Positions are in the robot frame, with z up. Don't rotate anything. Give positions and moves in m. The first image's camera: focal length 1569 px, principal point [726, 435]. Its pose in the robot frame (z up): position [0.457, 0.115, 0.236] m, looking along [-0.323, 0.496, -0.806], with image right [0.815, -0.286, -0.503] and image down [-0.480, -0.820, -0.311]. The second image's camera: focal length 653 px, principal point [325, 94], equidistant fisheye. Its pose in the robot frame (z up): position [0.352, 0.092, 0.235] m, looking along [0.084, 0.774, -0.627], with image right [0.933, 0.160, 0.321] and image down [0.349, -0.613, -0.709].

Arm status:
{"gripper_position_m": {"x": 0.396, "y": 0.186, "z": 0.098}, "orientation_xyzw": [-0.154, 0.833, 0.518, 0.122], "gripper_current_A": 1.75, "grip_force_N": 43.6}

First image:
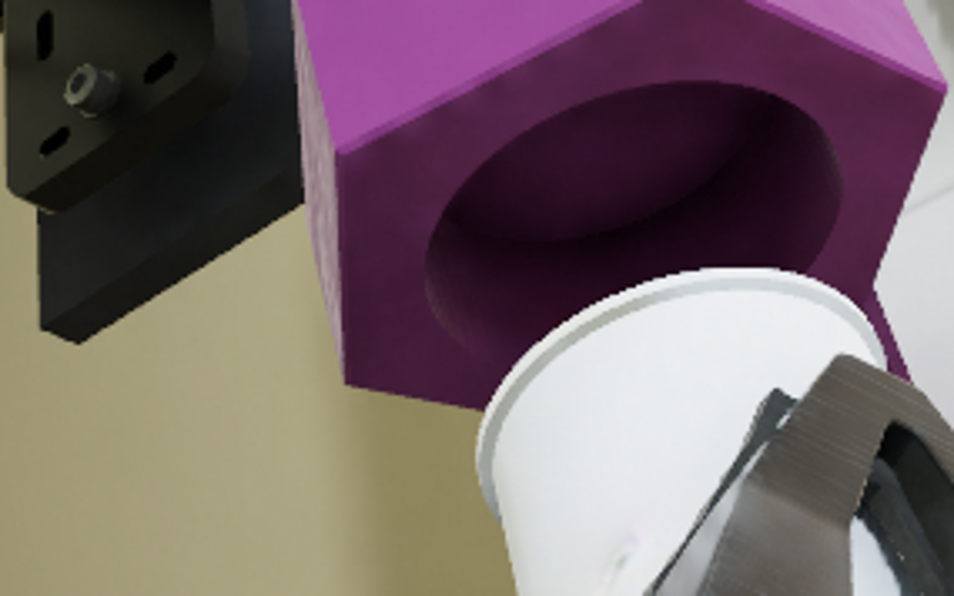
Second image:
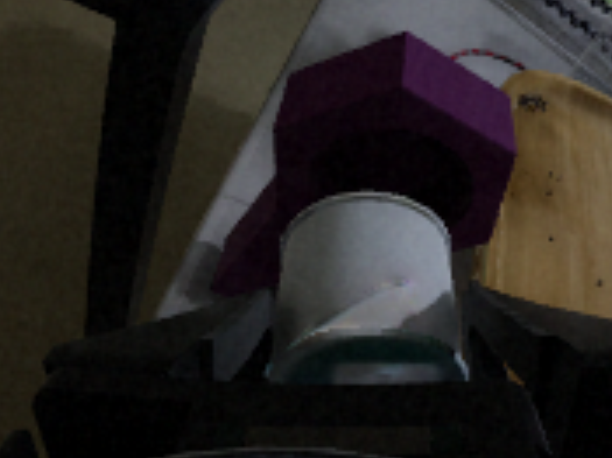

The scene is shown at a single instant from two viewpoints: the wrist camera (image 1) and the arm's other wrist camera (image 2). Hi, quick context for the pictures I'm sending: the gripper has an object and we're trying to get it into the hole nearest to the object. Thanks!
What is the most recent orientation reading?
[-0.154, 0.833, 0.518, 0.122]

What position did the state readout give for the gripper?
{"x": 0.396, "y": 0.186, "z": 0.098}

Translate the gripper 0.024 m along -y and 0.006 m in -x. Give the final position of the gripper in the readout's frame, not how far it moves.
{"x": 0.390, "y": 0.162, "z": 0.098}
